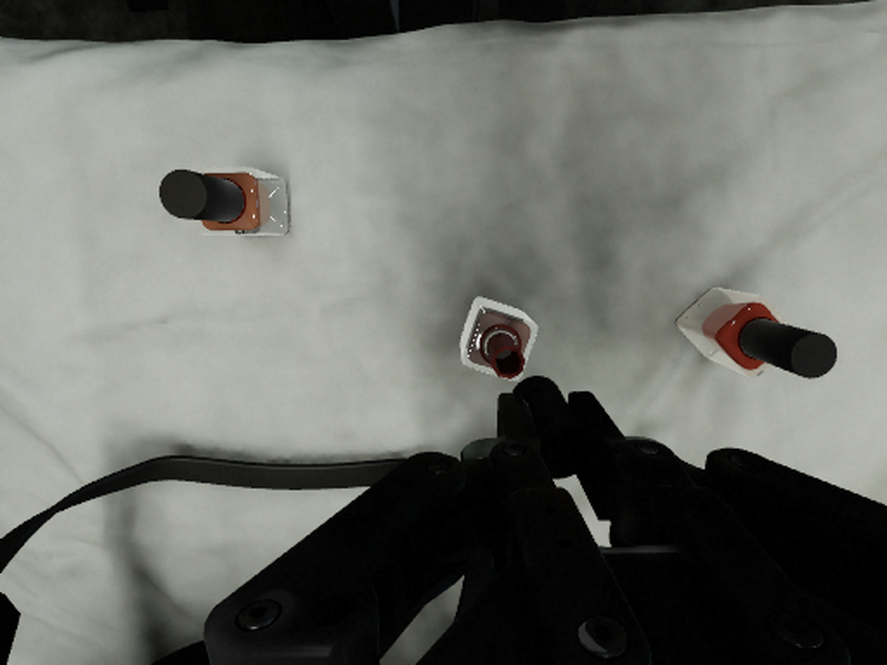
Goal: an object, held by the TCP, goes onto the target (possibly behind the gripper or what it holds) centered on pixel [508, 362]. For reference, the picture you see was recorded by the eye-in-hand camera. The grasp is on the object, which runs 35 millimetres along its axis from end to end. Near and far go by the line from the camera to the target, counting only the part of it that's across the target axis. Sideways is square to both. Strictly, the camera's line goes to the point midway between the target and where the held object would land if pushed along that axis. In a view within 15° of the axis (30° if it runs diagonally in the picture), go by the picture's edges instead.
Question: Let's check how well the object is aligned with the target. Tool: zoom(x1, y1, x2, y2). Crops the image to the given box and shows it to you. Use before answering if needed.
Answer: zoom(450, 310, 630, 490)
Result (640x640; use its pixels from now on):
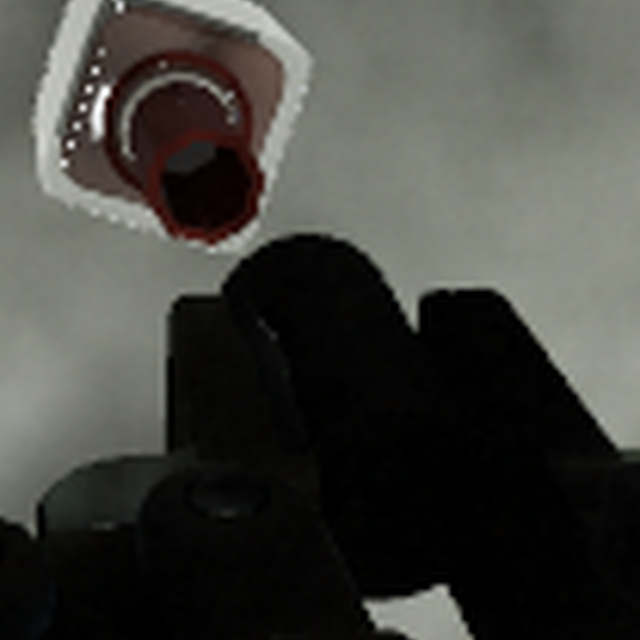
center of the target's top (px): (205, 186)
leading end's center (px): (302, 316)
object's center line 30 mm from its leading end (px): (375, 479)
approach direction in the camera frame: [0.01, -0.17, 0.99]
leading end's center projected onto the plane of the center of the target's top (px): (270, 257)

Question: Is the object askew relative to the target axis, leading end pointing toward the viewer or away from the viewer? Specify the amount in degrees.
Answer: toward, 8°

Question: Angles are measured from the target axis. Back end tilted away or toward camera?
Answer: away

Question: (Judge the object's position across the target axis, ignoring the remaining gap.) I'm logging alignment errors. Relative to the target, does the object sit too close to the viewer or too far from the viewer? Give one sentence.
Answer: It sits too far from the viewer.

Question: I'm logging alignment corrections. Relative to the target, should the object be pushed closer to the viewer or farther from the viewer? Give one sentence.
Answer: It should be pushed closer to the viewer.
